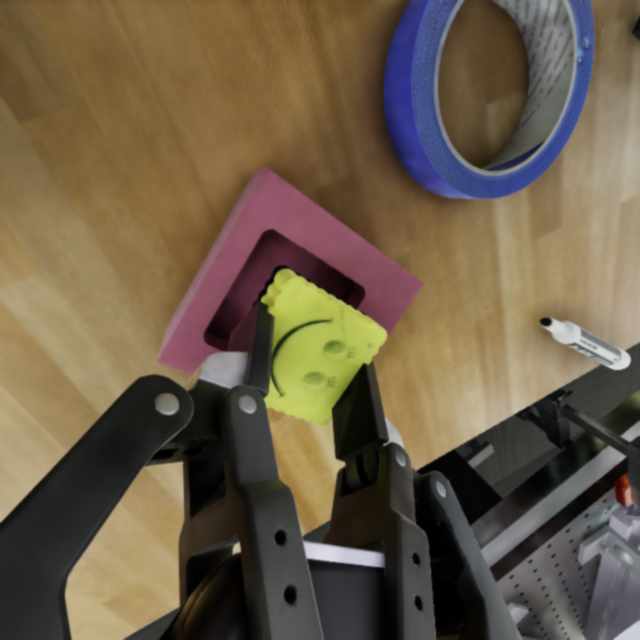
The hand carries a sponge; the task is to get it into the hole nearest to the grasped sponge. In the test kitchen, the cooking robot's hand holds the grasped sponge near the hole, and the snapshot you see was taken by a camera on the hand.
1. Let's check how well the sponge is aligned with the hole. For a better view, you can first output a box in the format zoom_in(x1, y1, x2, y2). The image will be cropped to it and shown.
zoom_in(70, 160, 390, 480)
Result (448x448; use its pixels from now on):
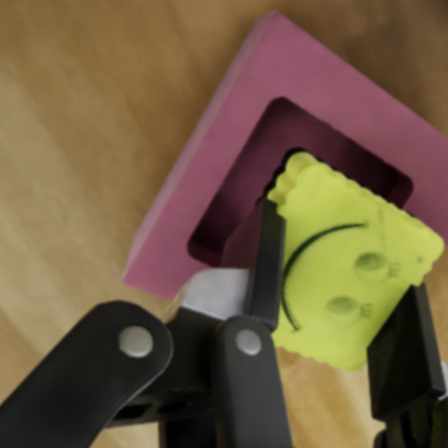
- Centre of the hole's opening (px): [306, 216]
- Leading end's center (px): [317, 249]
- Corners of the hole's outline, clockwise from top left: [276, 90], [418, 182], [330, 316], [180, 253]
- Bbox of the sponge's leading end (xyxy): [204, 140, 418, 337]
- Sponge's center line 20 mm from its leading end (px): [335, 278]
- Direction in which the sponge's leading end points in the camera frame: [-0.32, -0.36, 0.88]
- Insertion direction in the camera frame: [-0.31, -0.35, 0.88]
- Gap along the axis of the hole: 4.5 mm
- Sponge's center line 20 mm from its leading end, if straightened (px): [334, 278]
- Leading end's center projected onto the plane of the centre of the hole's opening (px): [313, 243]
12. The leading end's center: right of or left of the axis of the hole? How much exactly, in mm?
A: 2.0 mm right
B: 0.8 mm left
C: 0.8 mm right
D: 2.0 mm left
A
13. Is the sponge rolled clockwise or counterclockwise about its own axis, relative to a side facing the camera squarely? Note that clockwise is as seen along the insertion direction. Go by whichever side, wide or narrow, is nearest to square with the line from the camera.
Counterclockwise
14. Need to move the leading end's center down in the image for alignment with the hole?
No
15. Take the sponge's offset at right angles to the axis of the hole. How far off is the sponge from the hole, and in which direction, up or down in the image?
9.9 mm down
